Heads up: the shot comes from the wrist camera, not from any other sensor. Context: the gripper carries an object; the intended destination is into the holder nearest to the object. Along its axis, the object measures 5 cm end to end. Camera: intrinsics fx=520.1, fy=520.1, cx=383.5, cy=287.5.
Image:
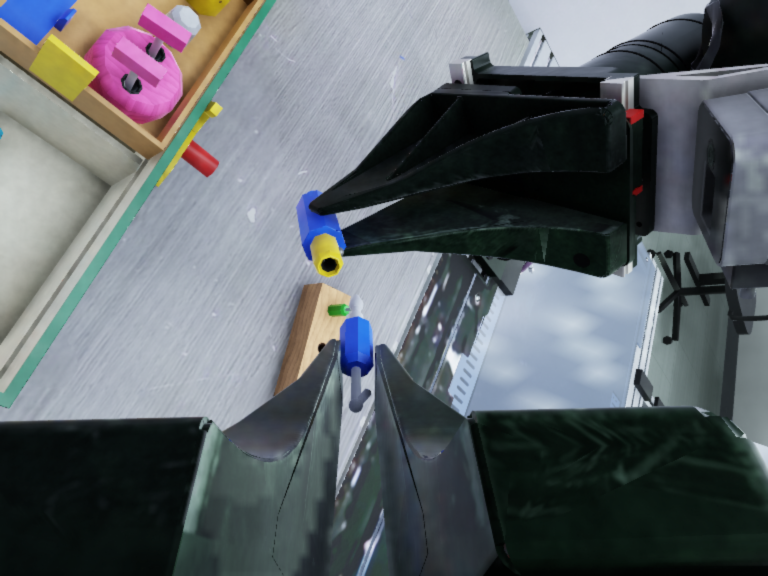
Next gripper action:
Tilt the object's tail end 8° to the right, pivoting on its leading end. Shift the object 7.1 mm to the left and 6.2 mm further from the camera. Then push it straight in.

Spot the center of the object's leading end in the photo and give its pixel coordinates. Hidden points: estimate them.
[356, 296]

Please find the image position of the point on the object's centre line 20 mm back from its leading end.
[356, 334]

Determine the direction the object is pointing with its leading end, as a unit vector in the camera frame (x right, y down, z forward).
[-0.04, -0.56, 0.83]

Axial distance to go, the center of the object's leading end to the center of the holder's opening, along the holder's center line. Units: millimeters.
33.2 mm

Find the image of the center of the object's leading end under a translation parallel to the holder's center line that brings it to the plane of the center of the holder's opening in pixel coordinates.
[344, 248]

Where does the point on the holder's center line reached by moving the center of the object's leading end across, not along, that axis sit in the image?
[338, 315]

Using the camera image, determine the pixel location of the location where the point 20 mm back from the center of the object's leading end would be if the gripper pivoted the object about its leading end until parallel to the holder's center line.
[365, 333]
